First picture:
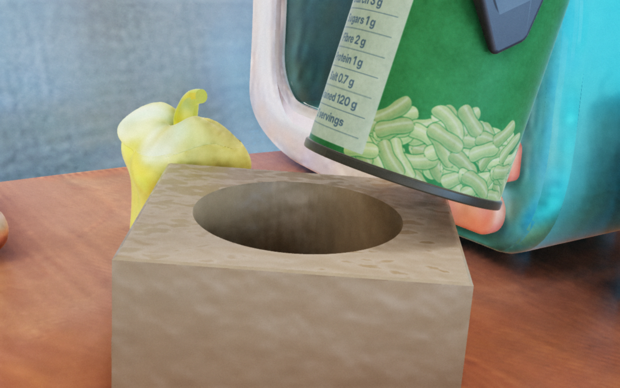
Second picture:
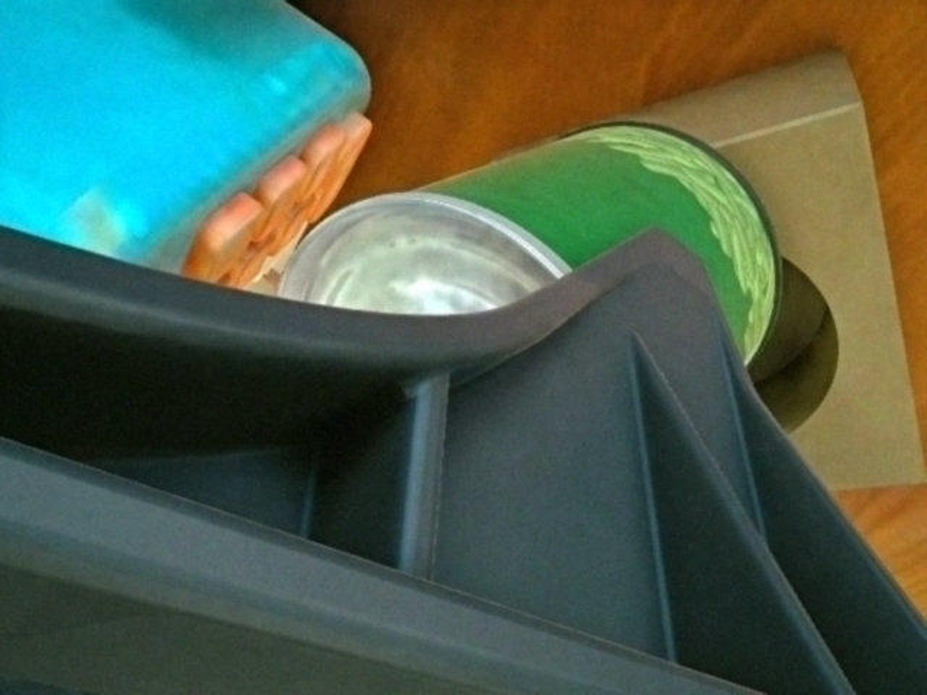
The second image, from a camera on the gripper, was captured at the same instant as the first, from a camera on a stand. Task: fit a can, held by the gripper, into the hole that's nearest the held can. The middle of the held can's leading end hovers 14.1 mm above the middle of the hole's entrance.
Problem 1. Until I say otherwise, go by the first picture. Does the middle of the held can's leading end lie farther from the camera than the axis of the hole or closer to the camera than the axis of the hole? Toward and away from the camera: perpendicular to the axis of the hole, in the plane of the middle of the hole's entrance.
Farther
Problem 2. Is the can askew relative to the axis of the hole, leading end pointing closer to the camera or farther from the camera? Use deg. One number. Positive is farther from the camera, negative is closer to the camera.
-12
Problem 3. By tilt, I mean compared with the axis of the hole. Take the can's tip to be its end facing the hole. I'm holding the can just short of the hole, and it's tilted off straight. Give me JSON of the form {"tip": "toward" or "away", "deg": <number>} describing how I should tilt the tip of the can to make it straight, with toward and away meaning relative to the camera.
{"tip": "away", "deg": 12}
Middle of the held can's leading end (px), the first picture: [401, 176]
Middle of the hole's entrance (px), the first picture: [298, 214]
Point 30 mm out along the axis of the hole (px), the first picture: [303, 127]
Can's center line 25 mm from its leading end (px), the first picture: [425, 105]
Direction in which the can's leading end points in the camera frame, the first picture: [-0.31, 0.94, 0.12]
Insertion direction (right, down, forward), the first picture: [-0.06, 0.95, 0.32]
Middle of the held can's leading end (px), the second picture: [626, 273]
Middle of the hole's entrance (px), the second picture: [690, 354]
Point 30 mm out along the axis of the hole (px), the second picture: [682, 425]
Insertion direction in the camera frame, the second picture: [0.28, -0.54, 0.79]
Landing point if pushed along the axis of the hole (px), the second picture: [633, 246]
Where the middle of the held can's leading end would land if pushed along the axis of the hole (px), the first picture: [397, 216]
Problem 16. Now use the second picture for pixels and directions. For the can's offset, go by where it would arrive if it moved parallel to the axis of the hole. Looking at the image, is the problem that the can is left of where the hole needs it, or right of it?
It's left of it.
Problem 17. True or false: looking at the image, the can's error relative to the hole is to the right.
False
